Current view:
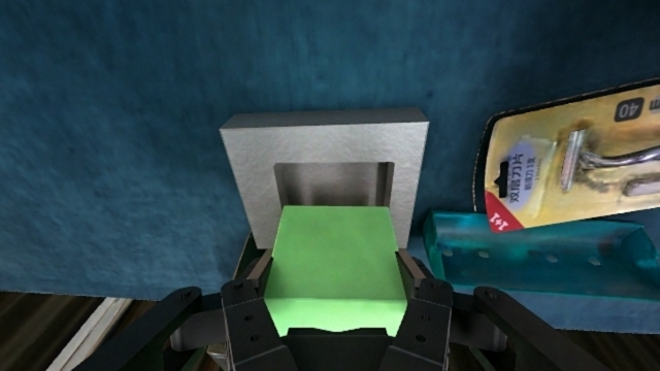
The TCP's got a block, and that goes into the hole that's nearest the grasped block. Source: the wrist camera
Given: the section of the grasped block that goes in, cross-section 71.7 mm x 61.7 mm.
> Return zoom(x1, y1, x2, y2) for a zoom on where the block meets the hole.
zoom(250, 80, 490, 320)
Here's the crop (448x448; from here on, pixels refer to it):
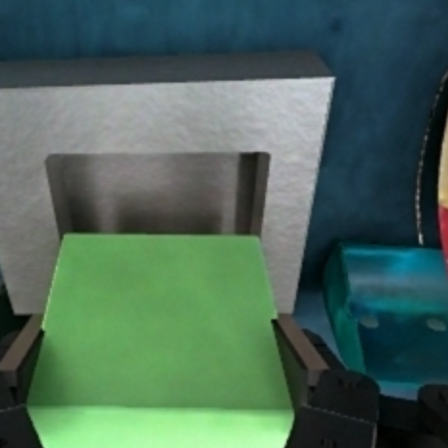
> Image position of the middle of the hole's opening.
[158, 230]
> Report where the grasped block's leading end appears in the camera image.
[159, 289]
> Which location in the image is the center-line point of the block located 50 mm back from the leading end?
[154, 410]
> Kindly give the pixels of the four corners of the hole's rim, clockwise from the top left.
[41, 154], [271, 148], [255, 292], [70, 293]
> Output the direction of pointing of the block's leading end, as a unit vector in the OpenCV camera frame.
[0.05, -0.60, 0.80]
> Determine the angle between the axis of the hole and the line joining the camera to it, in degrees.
39°
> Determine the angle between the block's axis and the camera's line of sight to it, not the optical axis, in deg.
48°
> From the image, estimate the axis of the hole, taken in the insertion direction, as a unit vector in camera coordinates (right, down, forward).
[0.04, -0.57, 0.82]
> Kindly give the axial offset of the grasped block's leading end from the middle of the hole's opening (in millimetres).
3.8 mm
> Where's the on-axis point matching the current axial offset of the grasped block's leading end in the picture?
[158, 237]
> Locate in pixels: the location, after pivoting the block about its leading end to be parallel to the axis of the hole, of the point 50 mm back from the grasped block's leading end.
[155, 407]
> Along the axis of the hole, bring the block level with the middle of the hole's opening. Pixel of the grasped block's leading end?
[160, 282]
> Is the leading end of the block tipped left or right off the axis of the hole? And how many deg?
0°
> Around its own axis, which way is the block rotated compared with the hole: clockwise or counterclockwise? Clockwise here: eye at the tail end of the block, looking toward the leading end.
clockwise
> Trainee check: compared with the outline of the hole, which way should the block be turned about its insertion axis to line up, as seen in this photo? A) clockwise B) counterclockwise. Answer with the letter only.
B
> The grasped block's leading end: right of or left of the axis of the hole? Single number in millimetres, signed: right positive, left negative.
+1.4
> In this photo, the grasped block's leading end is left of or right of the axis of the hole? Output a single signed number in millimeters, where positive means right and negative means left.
+1.4
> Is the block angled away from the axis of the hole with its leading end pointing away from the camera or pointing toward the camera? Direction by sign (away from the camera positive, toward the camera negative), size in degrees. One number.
-2
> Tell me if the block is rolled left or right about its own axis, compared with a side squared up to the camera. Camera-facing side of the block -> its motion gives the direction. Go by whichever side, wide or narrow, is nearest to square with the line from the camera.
left
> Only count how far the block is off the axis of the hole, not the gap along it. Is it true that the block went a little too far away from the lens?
Yes
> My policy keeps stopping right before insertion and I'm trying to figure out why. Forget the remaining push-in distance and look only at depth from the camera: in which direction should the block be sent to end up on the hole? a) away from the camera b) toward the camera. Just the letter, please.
b
